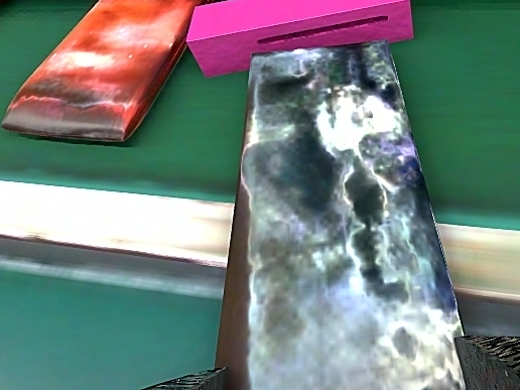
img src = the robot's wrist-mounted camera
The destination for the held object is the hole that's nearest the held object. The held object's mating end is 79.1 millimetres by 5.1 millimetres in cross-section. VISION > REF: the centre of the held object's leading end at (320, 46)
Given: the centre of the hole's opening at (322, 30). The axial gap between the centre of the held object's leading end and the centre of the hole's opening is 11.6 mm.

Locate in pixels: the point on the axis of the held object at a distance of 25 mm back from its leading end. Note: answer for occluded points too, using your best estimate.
(322, 77)
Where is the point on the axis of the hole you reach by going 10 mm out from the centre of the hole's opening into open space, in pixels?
(323, 42)
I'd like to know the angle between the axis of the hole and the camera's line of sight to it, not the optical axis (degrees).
42
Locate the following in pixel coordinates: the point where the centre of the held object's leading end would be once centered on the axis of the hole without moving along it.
(323, 44)
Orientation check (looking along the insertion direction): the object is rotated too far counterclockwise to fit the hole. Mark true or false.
False
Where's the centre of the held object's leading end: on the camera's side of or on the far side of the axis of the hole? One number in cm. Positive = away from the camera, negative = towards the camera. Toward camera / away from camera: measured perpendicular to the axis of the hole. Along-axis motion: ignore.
0.19
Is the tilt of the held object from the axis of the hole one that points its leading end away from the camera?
yes
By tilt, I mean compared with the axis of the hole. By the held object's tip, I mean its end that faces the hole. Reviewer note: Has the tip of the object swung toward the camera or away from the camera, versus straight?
The tip has swung 3° away from the camera.
